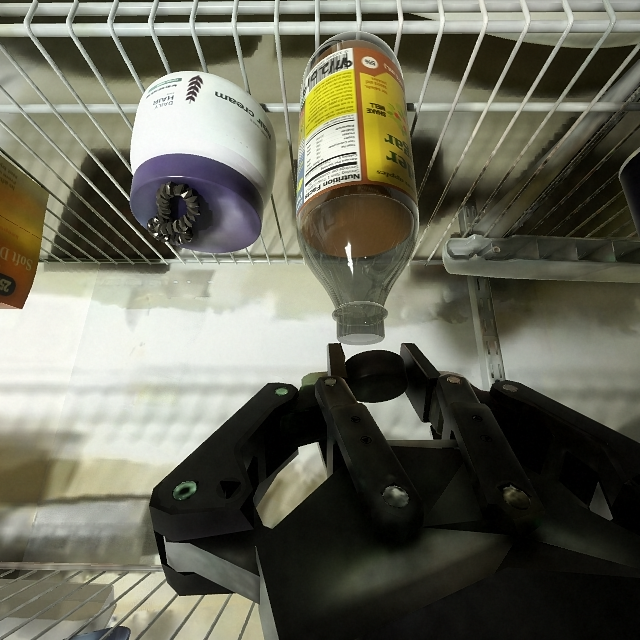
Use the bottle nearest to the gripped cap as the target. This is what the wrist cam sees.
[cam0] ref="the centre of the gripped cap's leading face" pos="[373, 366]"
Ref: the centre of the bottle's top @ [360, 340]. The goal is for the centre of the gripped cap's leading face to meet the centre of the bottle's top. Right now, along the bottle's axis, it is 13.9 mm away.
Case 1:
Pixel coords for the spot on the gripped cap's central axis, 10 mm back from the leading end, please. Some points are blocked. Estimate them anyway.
[375, 384]
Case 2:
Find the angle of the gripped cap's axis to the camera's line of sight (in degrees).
59
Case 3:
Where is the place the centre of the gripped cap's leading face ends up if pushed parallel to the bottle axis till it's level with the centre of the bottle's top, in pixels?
[372, 339]
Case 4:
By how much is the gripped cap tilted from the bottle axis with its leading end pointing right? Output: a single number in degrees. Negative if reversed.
-5
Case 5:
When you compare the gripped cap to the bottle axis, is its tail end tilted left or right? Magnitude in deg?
5° right
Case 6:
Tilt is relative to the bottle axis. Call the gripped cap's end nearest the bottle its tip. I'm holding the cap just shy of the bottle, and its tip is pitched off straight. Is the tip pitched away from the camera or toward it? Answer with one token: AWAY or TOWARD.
AWAY
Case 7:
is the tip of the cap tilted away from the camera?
yes
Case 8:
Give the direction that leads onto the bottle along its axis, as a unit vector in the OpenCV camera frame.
[0.02, -0.95, 0.33]
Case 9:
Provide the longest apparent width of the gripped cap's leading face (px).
62
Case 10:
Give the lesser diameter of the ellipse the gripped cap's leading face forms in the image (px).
32
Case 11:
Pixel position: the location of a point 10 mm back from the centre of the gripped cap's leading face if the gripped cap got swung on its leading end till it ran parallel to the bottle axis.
[373, 387]
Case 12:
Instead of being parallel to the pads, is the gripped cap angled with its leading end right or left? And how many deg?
0°
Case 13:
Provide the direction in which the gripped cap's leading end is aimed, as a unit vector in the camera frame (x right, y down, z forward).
[-0.02, -0.77, 0.64]
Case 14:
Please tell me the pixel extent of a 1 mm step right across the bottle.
2.0
